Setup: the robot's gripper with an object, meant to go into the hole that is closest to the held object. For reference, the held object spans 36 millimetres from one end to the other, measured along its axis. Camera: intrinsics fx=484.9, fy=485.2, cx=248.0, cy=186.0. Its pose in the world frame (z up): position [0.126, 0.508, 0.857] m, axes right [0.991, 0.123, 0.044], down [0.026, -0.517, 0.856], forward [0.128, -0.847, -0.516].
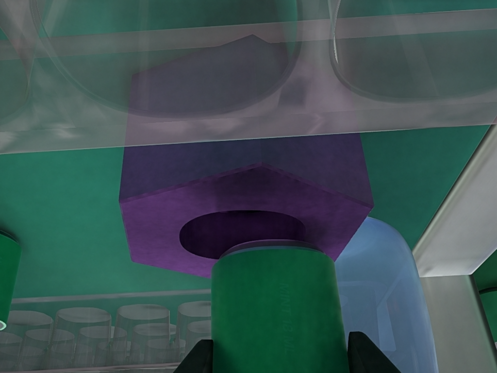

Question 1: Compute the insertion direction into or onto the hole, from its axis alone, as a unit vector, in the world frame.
[0.00, 0.00, -1.00]

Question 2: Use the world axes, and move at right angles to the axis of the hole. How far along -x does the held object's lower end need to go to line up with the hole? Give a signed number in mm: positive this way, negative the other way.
7.5

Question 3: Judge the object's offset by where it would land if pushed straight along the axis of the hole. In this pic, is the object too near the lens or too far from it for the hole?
Too far

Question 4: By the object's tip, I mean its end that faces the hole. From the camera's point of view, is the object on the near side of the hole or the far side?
The far side.

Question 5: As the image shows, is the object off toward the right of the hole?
Yes

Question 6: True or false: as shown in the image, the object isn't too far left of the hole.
True

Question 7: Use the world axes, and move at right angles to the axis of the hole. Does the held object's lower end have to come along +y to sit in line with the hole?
yes

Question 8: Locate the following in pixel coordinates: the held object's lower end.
(271,255)

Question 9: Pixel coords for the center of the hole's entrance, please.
(242,237)

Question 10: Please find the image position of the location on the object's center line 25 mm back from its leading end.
(278,357)

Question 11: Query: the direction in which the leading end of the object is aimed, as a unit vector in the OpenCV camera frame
[-0.04, -0.86, 0.51]

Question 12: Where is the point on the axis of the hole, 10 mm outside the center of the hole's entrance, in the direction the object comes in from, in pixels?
(244,275)

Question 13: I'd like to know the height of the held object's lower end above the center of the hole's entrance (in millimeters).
3.6 mm

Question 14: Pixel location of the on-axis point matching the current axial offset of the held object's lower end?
(243,250)

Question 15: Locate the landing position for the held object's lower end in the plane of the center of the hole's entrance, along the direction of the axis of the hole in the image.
(270,242)
